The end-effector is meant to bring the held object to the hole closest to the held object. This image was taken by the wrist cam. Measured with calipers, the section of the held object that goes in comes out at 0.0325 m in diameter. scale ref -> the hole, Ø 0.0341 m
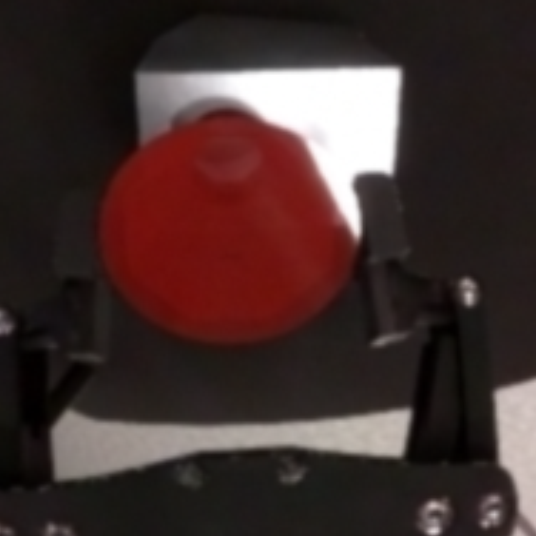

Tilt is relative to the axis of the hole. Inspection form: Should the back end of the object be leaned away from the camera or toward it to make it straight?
The back end should be leaned 5° away from the camera.
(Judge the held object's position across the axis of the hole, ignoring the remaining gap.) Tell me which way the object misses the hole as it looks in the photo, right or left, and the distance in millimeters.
Right, 2.9 millimeters
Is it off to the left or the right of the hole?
right
